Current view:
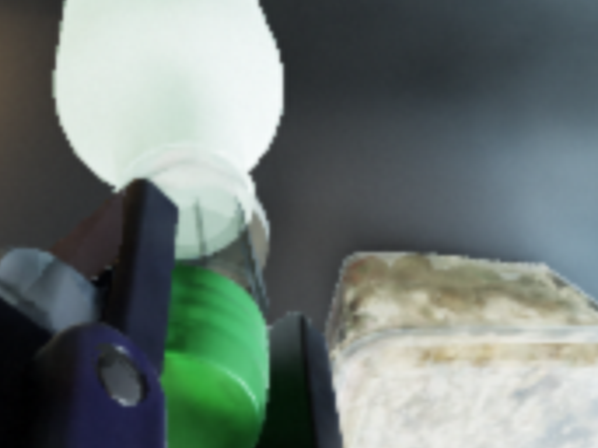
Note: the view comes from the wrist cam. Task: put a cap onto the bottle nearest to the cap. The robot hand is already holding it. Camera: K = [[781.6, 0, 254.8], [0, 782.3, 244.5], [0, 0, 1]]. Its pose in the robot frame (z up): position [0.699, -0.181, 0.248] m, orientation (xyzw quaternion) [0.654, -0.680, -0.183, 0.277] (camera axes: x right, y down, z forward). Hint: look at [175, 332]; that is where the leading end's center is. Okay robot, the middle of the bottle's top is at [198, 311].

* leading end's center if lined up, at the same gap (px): [201, 330]

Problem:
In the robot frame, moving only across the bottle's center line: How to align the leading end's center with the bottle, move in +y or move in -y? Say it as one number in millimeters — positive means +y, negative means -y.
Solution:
-3.6
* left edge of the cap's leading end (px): [85, 333]

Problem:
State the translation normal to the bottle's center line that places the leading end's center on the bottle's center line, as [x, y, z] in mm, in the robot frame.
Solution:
[-0.1, -3.6, 0.0]
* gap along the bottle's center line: 4.1 mm
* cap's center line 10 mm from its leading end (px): [168, 382]
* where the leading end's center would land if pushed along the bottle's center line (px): [174, 312]

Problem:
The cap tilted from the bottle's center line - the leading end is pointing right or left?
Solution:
right

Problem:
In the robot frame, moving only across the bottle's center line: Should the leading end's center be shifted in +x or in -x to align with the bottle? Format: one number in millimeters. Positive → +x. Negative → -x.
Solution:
-0.1
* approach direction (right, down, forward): [-0.14, -0.61, 0.78]

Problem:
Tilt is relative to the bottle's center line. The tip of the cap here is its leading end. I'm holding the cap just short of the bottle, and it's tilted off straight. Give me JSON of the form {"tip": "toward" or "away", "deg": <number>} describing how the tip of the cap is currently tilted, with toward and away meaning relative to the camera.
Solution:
{"tip": "away", "deg": 4.0}

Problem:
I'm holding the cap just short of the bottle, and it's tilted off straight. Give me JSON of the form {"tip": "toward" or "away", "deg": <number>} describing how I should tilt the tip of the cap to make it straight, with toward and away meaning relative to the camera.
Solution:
{"tip": "toward", "deg": 4.0}
